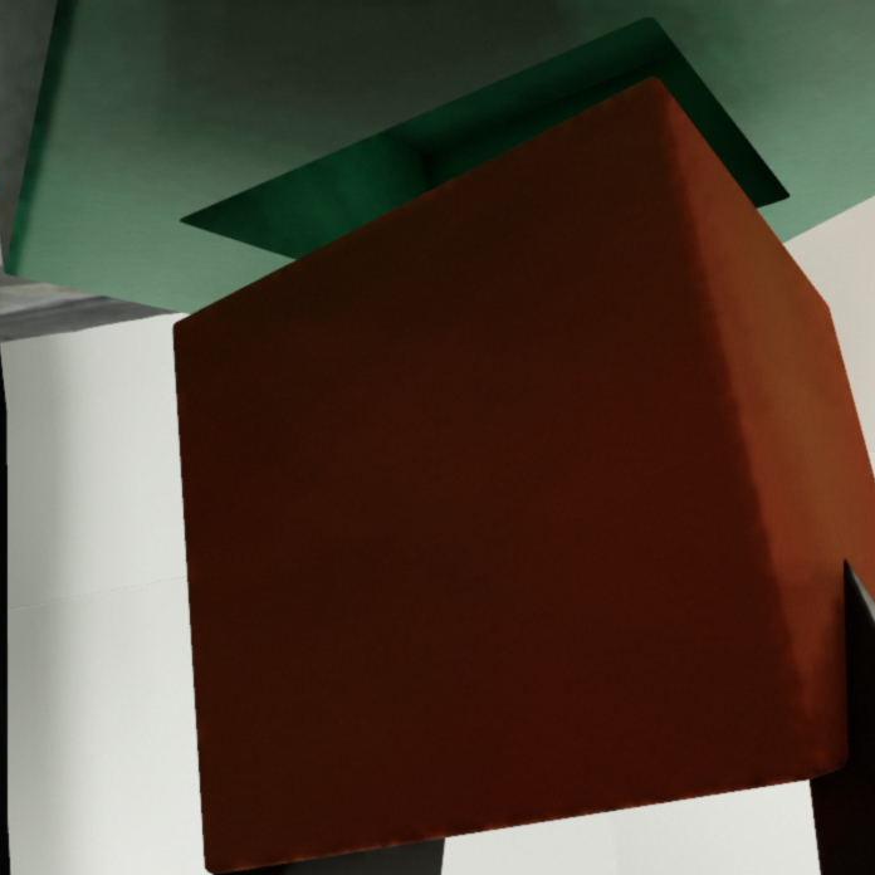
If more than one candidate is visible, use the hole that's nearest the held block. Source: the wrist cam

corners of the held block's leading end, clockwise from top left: (167, 321), (655, 67), (829, 303), (471, 436)
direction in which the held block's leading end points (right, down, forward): [-0.17, -0.95, 0.27]
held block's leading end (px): (533, 311)
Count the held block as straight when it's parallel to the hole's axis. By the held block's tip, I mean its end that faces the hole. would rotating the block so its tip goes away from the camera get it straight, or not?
no
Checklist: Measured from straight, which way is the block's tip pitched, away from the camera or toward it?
The tip is pitched 11.4° away from the camera.
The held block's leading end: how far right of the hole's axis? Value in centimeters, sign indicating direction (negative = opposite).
-0.04
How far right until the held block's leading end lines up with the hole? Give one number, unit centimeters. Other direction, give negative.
0.04
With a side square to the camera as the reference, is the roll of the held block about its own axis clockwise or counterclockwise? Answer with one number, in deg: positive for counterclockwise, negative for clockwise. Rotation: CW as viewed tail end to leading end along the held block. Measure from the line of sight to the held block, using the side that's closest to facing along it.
27.2
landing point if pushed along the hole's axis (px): (511, 185)
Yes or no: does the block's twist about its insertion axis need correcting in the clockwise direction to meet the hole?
Yes
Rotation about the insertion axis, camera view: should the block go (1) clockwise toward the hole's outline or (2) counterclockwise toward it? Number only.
1
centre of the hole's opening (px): (518, 207)
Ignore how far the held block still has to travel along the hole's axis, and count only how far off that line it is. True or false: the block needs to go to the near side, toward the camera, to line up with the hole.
False
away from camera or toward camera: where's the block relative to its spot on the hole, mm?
toward camera, 7.3 mm
